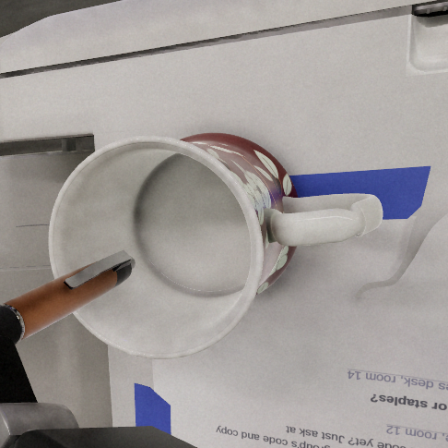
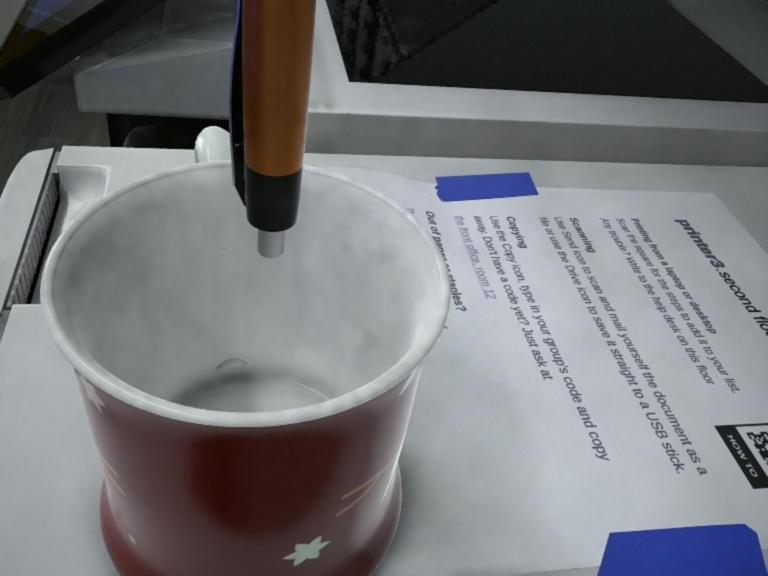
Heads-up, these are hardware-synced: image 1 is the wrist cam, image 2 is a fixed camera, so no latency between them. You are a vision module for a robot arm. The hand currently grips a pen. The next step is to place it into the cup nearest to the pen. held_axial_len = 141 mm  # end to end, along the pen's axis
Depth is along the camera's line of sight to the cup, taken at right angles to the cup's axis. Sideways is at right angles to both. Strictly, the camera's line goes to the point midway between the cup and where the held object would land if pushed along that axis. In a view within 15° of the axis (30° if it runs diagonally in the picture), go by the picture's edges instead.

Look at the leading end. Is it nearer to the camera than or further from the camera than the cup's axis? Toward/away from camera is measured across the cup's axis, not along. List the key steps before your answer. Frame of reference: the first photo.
The first photo: leading end at (129, 262), cup at (145, 250)
The second photo: leading end at (270, 251), cup at (253, 264)
Let g be the gap along the axis, d the offset away from the first photo's camera, and s the offset downward in the first photo
s ≈ 1.2 mm
In the first photo it looks 8.0 mm out along the axis: 0.42 g + 0.91 d - 0.01 s = 8.0
In the second photo it looks 3.1 mm out along the axis: 0.77 g - 0.56 d + 0.32 s = 3.1
Solving: g = 7.4 mm, d = 5.4 mm
=> further
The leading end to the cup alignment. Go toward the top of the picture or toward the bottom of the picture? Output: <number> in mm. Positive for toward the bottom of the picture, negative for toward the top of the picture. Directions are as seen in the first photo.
-1.2
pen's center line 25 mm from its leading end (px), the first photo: (101, 276)
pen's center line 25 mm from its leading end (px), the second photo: (274, 154)
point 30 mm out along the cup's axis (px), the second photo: (255, 153)
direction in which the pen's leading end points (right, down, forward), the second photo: [-0.13, 0.74, 0.66]
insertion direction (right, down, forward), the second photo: [-0.14, 0.74, 0.65]
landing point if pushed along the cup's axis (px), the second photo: (269, 276)
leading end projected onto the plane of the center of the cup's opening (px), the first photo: (136, 258)
